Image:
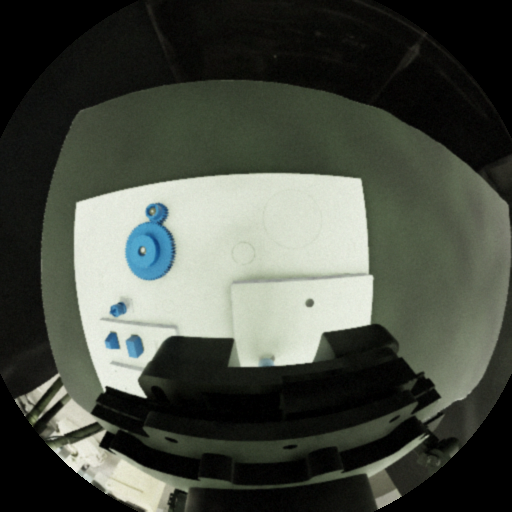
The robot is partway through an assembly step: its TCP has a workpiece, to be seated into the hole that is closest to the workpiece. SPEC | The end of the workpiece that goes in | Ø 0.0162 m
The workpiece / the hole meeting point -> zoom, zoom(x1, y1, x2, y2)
zoom(220, 320, 320, 420)
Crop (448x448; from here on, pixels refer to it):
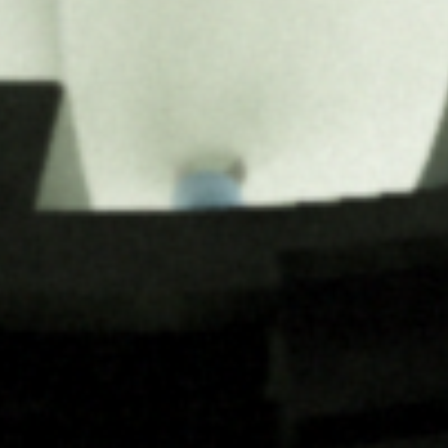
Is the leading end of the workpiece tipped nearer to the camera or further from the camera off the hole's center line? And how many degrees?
Unclear from this view: probably between 7° further and 37° further. A closer look or another angle would help.
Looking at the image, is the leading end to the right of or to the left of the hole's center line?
left
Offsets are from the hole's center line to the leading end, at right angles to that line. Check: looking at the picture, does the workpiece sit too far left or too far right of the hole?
Too far left
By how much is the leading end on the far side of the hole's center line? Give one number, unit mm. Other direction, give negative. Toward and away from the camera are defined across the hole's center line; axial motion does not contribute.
-1.8
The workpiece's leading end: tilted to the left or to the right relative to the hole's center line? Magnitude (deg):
Can't tell exactly from this view: probably between 27° left and 4° right. A closer look or another angle would help.
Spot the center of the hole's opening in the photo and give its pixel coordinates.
(210, 175)
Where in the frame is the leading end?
(206, 202)
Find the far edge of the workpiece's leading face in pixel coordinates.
(211, 236)
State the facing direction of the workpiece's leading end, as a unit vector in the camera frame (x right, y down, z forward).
[0.02, 0.26, 0.96]
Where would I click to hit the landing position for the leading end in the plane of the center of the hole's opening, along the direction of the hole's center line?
(202, 170)
